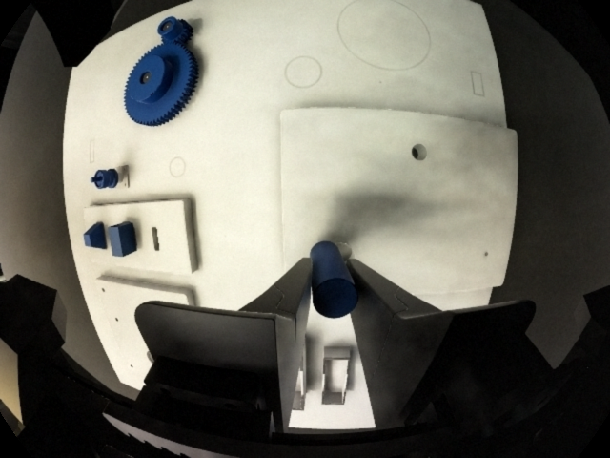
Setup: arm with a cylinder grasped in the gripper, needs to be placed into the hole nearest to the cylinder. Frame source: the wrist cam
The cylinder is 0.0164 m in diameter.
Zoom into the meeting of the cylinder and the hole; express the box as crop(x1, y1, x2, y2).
crop(270, 210, 370, 310)
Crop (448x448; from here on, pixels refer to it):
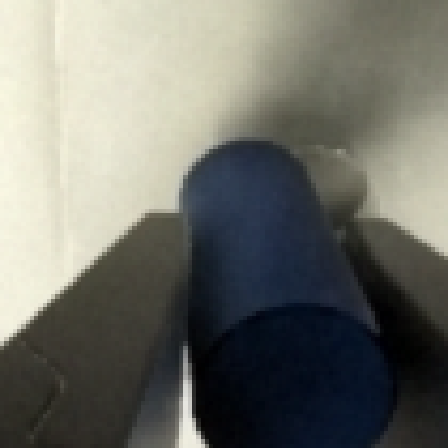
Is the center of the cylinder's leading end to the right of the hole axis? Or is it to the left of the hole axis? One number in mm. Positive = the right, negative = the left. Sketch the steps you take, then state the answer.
Leading end at (246, 203), hole at (311, 213)
Gap along the axis ≈ 3.2 mm
Pushed straight in, it lands at (246, 195)
Its miss has a component of 63.7 px to the left
Scale that way ≈ 8.13 px/mm
Offset = 63.7 / 8.13 = 7.8 mm
So: -7.8
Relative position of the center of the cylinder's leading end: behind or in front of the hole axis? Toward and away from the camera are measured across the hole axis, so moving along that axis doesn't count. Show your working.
Leading end at (246, 203), hole at (311, 213)
Gap along the axis ≈ 3.2 mm
Pushed straight in, it lands at (246, 195)
Its miss has a component of 22.2 px toward the viewer
Scale that way ≈ 7.71 px/mm
Offset = 22.2 / 7.71 = 2.9 mm
So: In front
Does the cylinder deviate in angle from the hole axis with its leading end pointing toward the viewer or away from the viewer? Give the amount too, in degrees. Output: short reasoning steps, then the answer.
If it were straight, the cylinder would be seen about 18° from end-on
It's seen about 19° from end-on
Its back end leans 19 - 18 = 1° away from the viewer, so its leading end points toward the viewer
So: 1 deg toward
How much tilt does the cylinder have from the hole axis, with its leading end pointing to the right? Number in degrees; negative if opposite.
-5
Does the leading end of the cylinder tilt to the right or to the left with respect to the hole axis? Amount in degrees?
5 deg left
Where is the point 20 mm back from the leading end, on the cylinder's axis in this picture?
(262, 265)
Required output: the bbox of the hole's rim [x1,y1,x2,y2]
[243, 147, 379, 276]
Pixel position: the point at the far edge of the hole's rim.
(315, 276)
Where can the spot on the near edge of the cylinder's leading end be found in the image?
(241, 137)
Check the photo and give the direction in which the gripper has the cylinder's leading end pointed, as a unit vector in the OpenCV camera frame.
[0.00, -0.21, 0.98]
